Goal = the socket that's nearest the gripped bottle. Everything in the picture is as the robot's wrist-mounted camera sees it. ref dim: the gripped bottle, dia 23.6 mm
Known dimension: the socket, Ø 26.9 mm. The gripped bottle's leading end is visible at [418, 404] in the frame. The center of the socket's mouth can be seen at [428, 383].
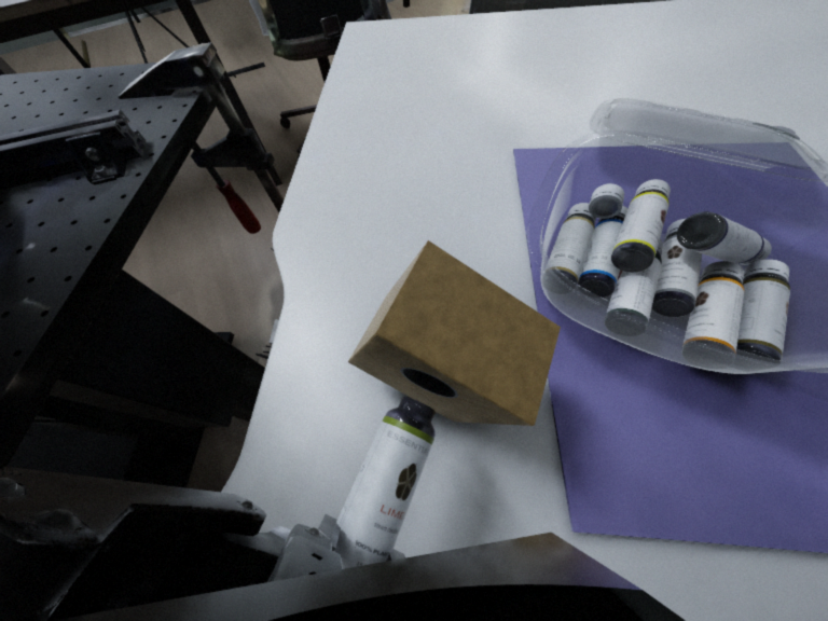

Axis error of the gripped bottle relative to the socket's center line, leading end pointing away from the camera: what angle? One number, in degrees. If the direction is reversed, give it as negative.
-1

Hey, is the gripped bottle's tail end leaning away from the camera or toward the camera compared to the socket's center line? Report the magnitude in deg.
away, 1°

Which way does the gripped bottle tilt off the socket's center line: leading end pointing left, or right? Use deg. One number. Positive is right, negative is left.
-1

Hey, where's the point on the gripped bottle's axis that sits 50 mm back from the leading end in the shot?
[367, 528]

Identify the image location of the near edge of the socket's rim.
[431, 376]

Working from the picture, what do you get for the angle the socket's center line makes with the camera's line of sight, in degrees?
76°

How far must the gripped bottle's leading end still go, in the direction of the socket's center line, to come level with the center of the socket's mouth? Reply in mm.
11 mm

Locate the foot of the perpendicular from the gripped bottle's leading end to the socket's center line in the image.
[418, 405]

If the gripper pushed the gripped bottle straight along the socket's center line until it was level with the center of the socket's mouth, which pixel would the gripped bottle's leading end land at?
[428, 382]
